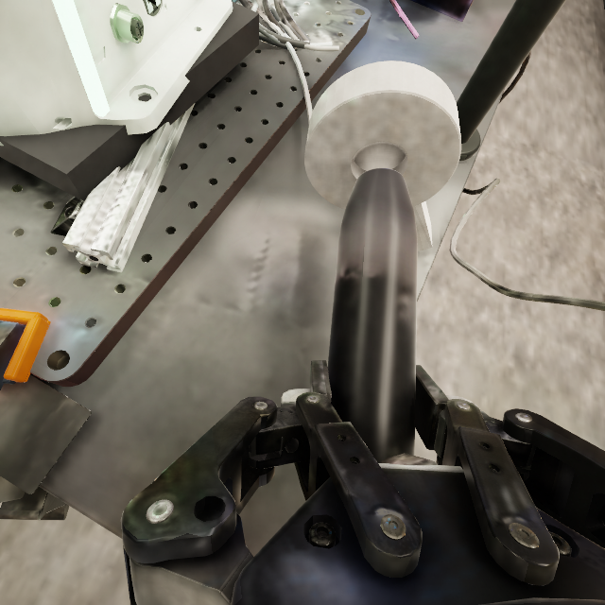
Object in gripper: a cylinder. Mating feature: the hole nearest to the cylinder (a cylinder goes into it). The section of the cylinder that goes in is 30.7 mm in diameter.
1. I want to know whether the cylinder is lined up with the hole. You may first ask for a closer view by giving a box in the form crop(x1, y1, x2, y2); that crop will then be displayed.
crop(240, 20, 590, 370)
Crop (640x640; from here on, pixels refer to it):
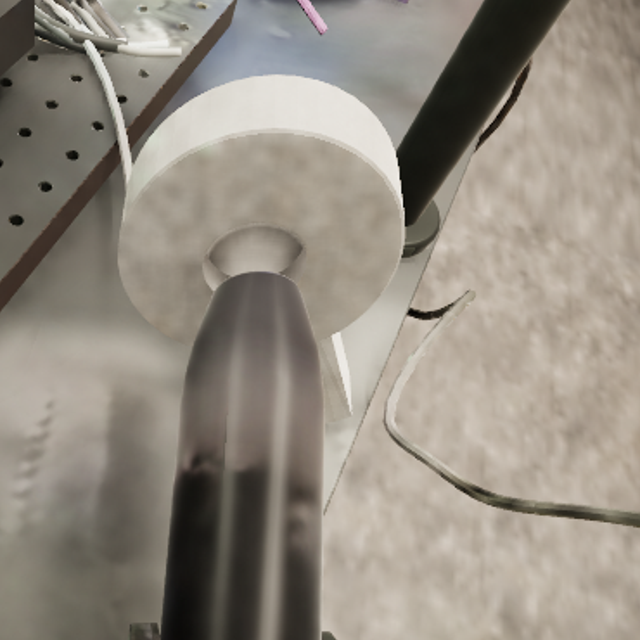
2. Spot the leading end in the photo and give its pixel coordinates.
[255, 294]
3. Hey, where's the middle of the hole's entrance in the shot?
[254, 266]
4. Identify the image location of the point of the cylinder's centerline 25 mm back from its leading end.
[251, 372]
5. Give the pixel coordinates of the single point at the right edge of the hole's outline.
[306, 263]
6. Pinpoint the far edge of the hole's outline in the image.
[253, 304]
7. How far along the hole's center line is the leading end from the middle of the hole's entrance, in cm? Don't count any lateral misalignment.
1.69 cm
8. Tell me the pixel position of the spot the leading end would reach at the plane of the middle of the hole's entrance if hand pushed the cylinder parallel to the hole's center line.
[256, 253]
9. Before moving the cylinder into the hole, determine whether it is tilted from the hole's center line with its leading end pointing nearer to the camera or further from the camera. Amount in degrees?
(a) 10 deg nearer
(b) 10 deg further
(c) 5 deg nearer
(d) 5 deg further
a
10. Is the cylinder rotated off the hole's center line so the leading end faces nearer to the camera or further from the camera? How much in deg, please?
10 deg nearer
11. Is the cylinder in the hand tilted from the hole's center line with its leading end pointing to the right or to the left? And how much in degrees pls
1 deg right
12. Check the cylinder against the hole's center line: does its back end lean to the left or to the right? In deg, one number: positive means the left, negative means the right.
1
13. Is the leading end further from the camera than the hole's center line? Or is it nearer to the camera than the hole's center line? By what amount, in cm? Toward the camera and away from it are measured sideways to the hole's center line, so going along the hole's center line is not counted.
0.50 cm nearer
